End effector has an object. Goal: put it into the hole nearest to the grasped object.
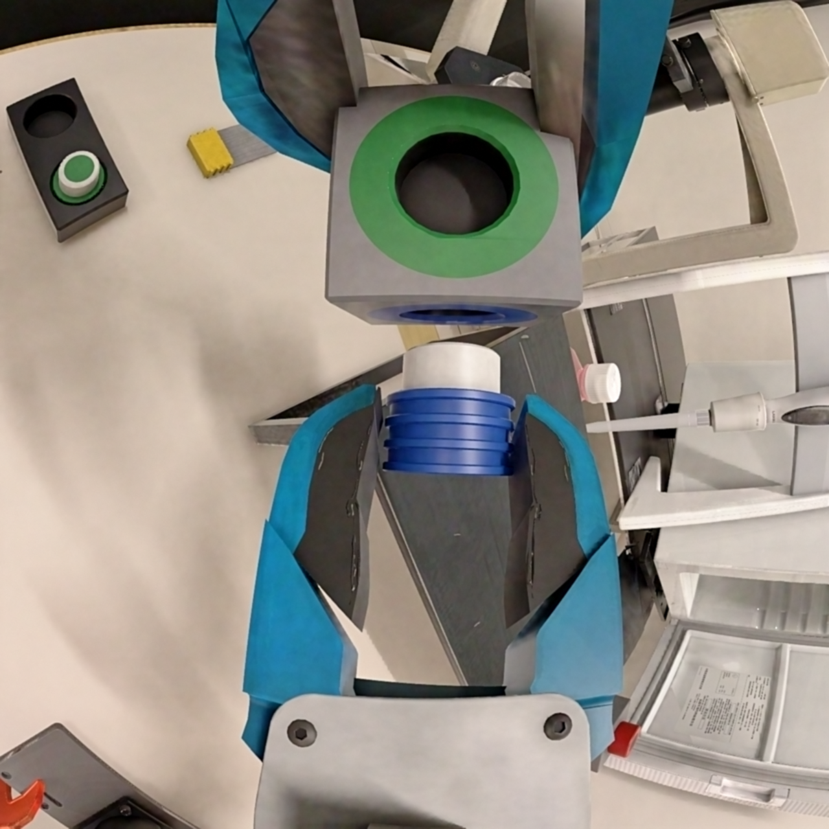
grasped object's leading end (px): (451, 355)
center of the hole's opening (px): (452, 315)
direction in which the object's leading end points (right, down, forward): [0.04, -0.99, 0.12]
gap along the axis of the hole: 13.6 mm
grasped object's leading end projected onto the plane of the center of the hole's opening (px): (452, 314)
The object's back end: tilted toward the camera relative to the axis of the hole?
yes
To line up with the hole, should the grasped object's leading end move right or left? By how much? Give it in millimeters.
0.0 mm
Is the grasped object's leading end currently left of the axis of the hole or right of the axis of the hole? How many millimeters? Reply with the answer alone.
0.0 mm
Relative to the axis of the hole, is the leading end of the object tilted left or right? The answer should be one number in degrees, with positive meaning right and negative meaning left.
1
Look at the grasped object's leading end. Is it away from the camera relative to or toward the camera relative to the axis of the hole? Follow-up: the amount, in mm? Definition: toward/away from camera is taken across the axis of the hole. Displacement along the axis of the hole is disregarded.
Can't tell exactly from this view: probably between 8.0 mm toward and 5.0 mm away. I'd look again from closer, or from another side.
